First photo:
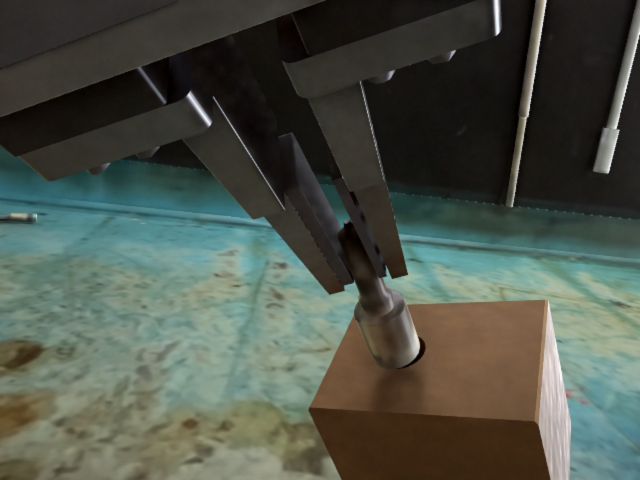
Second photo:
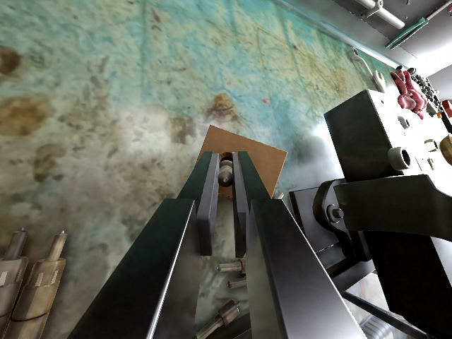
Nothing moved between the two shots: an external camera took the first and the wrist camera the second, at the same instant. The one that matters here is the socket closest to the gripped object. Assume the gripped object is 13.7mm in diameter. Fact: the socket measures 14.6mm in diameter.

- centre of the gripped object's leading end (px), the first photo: [395, 350]
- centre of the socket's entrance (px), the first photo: [400, 350]
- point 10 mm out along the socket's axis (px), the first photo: [391, 324]
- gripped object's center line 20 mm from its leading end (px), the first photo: [375, 298]
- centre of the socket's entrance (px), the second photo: [227, 162]
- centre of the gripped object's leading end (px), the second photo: [226, 170]
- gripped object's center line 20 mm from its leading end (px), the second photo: [226, 173]
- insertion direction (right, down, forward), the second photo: [0.01, 0.03, 1.00]
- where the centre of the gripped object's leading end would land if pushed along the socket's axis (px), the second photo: [226, 170]
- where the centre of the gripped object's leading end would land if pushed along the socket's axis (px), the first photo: [401, 365]
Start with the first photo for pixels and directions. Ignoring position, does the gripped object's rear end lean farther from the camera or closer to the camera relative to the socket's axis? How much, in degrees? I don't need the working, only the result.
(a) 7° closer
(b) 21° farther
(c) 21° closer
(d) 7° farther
a
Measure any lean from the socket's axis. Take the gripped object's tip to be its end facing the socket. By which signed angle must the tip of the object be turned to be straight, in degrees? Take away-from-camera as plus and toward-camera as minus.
-7°
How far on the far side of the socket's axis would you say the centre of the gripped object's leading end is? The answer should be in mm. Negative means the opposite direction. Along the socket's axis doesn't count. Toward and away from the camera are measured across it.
-5.9
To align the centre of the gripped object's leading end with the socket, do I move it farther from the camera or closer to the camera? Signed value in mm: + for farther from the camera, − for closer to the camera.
+5.9
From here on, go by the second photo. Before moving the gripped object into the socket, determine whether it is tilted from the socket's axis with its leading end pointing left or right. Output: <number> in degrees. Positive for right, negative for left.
0
